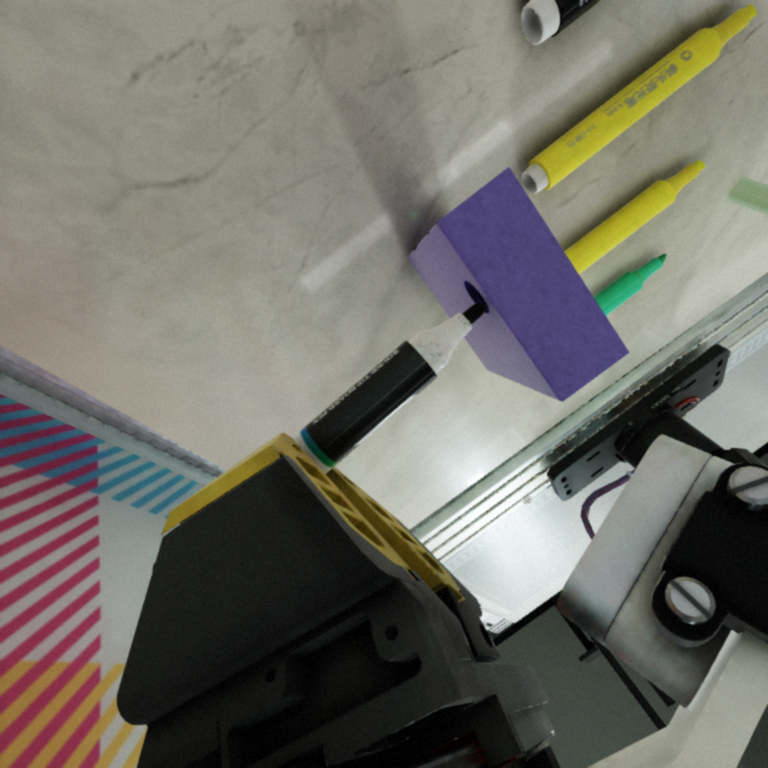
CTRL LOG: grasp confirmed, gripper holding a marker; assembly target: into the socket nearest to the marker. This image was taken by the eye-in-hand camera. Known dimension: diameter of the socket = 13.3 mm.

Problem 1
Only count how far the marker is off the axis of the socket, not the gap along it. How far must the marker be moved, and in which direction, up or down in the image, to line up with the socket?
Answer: 3 mm up
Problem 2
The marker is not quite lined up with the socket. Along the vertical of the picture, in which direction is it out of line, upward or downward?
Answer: Downward
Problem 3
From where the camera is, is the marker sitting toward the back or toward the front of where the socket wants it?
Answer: front
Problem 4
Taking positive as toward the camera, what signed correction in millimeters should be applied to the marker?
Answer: -7 mm
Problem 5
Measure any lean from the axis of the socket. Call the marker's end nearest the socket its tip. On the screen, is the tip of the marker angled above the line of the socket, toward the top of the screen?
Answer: Yes
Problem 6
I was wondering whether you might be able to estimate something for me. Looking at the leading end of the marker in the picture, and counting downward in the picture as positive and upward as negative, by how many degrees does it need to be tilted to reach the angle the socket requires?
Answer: +4°
